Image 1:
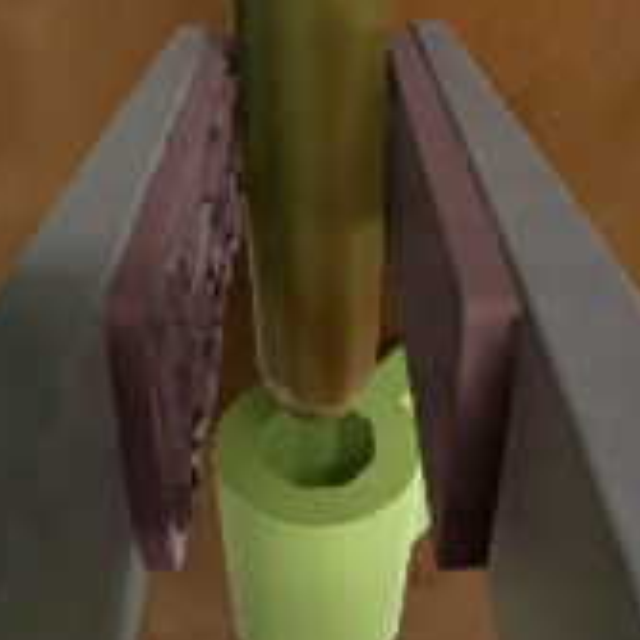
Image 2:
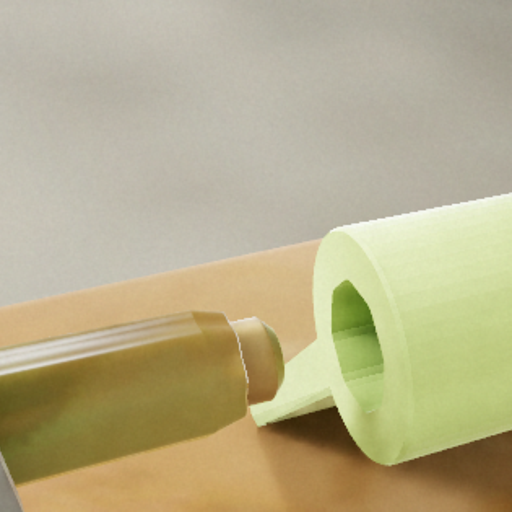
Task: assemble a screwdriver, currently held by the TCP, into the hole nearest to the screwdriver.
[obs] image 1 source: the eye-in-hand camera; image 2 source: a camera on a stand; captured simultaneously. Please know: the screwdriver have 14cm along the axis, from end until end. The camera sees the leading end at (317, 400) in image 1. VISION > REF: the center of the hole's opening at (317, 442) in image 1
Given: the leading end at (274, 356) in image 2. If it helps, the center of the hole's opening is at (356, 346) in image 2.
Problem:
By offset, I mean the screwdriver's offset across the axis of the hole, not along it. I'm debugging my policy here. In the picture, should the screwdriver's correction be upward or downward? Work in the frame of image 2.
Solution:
Downward

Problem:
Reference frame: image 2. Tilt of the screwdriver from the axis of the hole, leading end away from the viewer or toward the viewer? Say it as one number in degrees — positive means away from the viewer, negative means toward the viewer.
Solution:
1

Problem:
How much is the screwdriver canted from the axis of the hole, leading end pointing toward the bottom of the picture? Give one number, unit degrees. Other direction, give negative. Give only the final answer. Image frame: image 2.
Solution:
1

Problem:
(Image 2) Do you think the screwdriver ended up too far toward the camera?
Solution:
Yes

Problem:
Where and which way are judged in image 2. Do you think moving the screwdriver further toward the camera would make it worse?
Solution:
Yes
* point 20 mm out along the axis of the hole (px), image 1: (317, 342)
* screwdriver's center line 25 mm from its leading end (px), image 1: (315, 255)
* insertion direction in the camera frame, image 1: [0.02, 0.83, 0.55]
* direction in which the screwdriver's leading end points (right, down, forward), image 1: [0.04, 0.82, 0.57]
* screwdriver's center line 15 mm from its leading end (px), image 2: (149, 384)
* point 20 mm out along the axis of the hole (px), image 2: (199, 385)
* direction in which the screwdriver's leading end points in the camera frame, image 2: [0.89, -0.14, 0.43]
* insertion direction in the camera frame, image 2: [0.90, -0.16, 0.41]
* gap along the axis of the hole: 10.8 mm
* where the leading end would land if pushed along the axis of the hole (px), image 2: (357, 336)
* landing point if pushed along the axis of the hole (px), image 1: (317, 451)

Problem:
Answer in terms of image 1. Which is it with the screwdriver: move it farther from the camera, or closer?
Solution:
Move it farther from the camera, 1.6 mm.

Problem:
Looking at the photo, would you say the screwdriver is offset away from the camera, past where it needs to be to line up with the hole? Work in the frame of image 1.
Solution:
No
